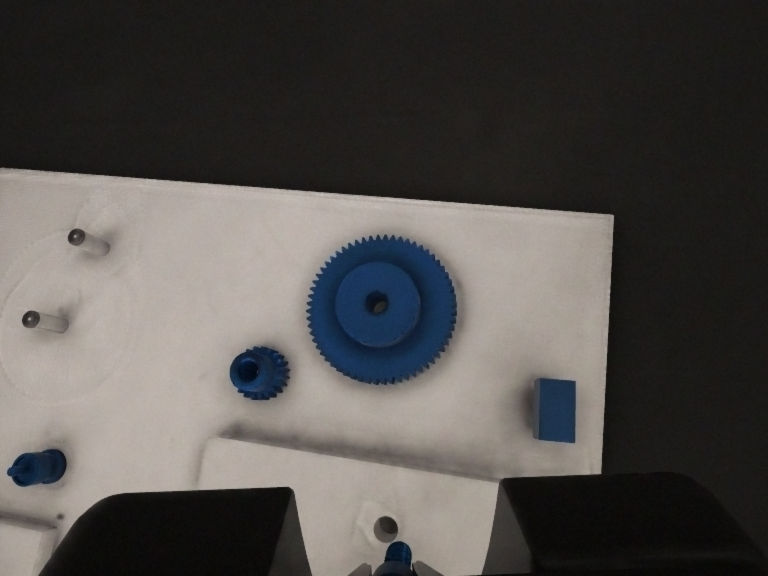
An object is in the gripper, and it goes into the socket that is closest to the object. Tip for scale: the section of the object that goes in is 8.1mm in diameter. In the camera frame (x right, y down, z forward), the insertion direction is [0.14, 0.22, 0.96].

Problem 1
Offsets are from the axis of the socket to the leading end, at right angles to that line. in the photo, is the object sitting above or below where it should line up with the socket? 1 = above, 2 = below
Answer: 2
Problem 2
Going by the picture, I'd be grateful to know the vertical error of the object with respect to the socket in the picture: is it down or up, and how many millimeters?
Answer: Down, 2 mm
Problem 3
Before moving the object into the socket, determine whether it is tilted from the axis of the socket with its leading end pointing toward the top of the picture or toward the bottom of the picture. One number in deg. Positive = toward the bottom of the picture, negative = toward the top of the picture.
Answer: -8
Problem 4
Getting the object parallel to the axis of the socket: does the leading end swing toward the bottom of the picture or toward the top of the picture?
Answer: Down
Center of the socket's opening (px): (385, 529)
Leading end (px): (399, 553)
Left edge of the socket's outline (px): (373, 529)
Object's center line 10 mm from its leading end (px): (396, 567)
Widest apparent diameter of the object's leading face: 27 px
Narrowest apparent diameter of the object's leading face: 25 px
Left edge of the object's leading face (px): (386, 553)
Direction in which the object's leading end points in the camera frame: [0.10, 0.09, 0.99]
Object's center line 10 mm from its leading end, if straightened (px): (395, 562)
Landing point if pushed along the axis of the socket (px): (406, 536)
